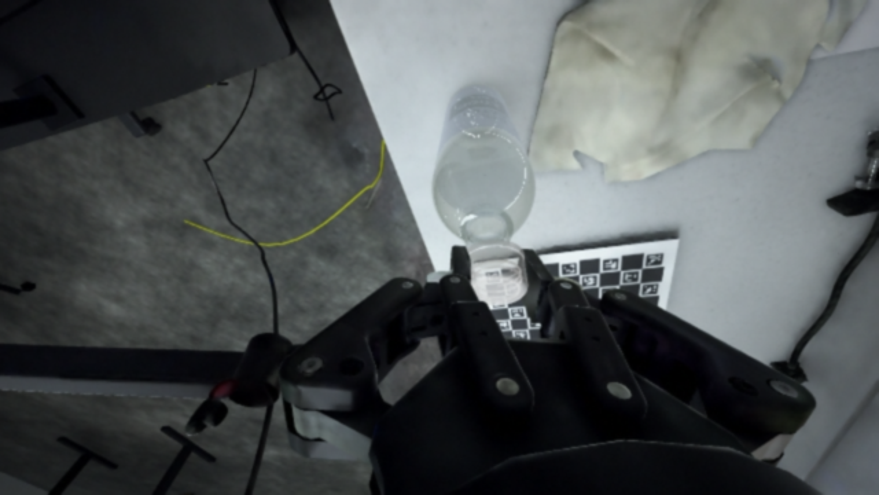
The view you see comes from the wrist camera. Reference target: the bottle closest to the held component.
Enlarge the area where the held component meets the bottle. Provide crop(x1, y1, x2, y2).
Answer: crop(430, 180, 580, 330)
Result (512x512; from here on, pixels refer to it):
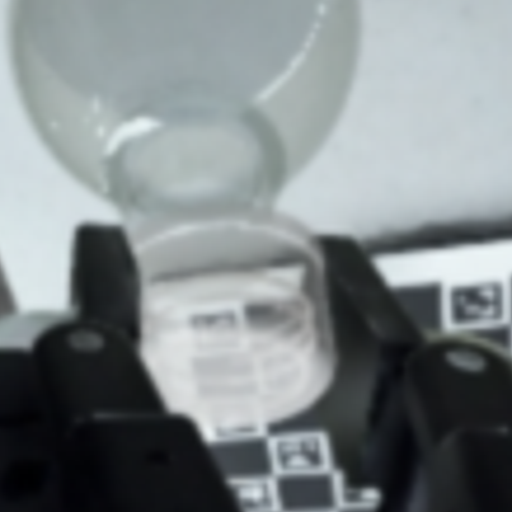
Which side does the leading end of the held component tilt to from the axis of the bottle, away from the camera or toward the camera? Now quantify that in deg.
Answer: 18° toward
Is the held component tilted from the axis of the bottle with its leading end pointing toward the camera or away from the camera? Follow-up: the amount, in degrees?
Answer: 18° toward
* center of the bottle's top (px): (193, 177)
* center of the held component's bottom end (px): (216, 267)
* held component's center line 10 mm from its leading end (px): (220, 324)
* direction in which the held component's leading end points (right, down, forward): [0.03, -0.80, 0.60]
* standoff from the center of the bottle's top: 25.2 mm
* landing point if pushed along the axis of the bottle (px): (206, 175)
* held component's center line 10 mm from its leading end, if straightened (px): (220, 309)
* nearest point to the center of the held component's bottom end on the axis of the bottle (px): (202, 269)
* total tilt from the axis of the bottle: 18°
